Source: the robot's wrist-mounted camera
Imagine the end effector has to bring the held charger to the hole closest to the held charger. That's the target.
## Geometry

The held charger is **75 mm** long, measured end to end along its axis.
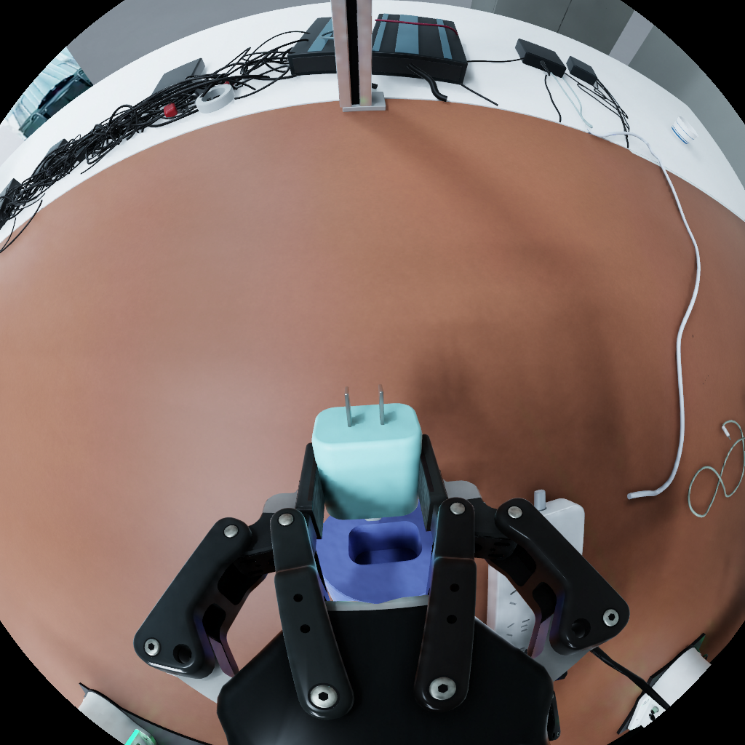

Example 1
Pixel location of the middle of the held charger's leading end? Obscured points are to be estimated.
(373, 517)
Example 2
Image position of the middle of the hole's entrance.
(384, 542)
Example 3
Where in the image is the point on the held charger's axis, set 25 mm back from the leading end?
(370, 484)
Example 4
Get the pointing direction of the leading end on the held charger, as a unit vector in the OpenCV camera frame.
[0.05, 0.91, 0.41]
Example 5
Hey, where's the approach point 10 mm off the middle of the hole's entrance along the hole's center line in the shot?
(383, 533)
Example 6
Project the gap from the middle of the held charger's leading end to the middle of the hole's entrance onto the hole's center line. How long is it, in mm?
37.6 mm
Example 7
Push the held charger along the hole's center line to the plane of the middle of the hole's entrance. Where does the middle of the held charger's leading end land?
(377, 555)
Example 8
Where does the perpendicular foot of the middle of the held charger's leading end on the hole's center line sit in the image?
(381, 503)
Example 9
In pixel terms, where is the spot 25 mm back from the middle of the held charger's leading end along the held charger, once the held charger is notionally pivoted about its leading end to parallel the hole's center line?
(369, 484)
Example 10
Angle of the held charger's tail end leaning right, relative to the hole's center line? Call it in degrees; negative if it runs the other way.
1
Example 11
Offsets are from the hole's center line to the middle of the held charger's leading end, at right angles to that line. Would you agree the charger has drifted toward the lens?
Yes
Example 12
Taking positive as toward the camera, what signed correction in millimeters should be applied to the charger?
-9.2 mm
